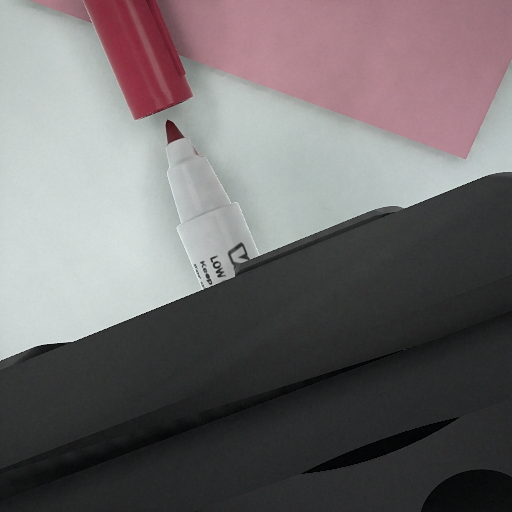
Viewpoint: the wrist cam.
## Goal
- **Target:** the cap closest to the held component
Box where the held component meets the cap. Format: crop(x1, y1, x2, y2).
crop(60, 70, 220, 230)
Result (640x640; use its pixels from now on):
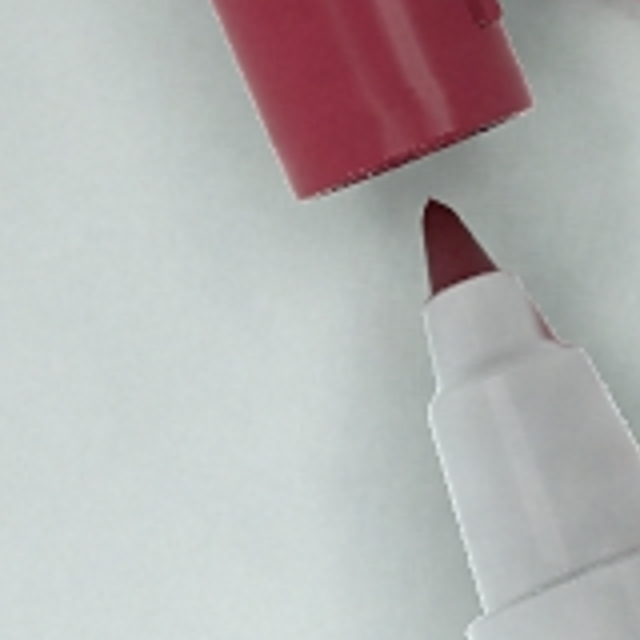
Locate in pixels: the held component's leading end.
(429, 197)
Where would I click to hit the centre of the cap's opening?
(418, 156)
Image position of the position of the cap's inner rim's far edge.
(419, 158)
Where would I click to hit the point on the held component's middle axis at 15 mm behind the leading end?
(524, 426)
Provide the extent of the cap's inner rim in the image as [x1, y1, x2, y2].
[311, 113, 522, 198]
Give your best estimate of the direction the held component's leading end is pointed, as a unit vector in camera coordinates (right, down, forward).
[-0.38, -0.92, -0.05]
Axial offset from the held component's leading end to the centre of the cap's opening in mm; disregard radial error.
2.4 mm
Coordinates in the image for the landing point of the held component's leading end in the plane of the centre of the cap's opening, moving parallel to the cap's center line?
(412, 158)
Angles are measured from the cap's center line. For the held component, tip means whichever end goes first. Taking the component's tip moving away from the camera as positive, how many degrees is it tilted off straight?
15°
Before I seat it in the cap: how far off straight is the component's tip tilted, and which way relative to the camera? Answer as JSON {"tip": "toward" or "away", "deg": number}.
{"tip": "away", "deg": 15}
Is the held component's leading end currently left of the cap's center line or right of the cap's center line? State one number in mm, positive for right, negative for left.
-0.3
